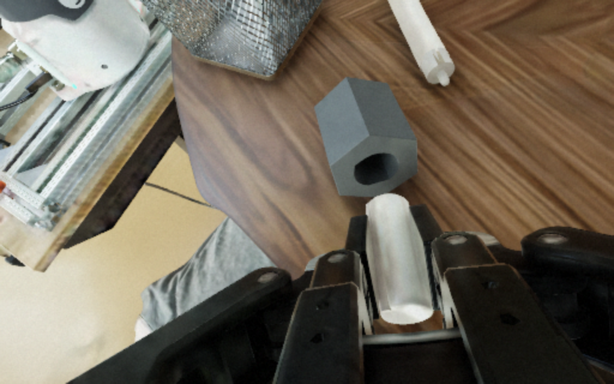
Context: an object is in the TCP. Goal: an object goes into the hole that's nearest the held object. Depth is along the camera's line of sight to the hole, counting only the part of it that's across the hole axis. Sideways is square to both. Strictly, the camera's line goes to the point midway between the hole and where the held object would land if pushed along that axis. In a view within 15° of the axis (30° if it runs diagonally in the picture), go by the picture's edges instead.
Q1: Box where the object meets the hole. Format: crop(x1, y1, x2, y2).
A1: crop(260, 114, 530, 384)
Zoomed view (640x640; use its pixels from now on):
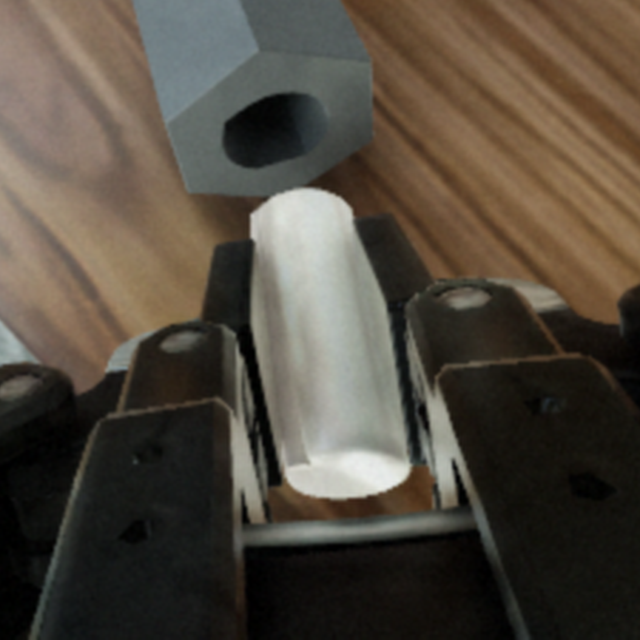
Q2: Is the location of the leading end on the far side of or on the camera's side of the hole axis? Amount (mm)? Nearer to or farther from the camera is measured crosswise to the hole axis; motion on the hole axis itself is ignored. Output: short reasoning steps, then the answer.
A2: Leading end at [298, 217], hole at [273, 132]
Gap along the axis ≈ 11.5 mm
Pushed straight in, it lands at [280, 168]
Its miss has a component of 36.1 px away from the camera
Scale that way ≈ 3.52 px/mm
Offset = 36.1 / 3.52 = 10.3 mm
Final answer: 10.3 mm to the far side
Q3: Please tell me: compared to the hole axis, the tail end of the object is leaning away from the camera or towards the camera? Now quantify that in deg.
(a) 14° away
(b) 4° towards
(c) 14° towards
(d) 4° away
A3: b
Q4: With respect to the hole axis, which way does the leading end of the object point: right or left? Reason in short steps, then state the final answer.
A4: Leading end at [298, 217]
30 mm back along its center line: [326, 373]
If it were straight, that would be at [356, 373]
The difference has a component of 27.2 px left
At about 6.78 px/mm, that's 27.2 / 6.78 = 4.0 mm
Its tail end leans asin(4.0 / 30) = 8° that way, so its leading end points right
Final answer: Right
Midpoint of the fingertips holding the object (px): [314, 291]
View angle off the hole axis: 50°
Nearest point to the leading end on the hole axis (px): [292, 182]
